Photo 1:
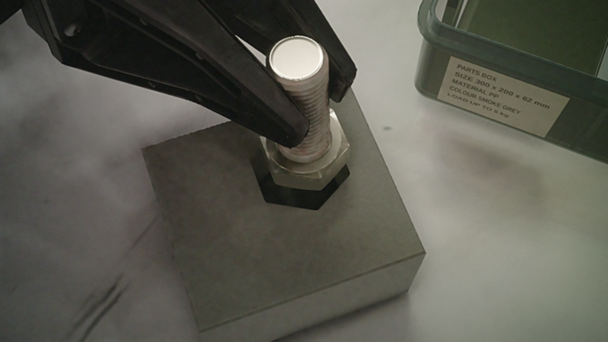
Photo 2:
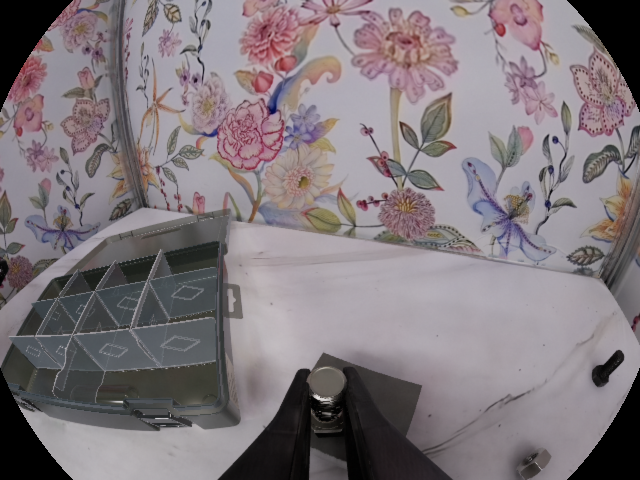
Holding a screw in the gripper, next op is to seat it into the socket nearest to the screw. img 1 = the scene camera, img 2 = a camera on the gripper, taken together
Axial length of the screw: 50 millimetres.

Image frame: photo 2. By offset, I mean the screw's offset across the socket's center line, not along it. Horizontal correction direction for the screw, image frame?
right
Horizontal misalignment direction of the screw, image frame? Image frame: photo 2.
left
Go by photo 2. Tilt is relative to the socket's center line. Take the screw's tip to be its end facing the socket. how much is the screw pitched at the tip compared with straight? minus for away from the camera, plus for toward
-4°
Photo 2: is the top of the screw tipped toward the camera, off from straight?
yes
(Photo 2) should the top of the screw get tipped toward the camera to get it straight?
no
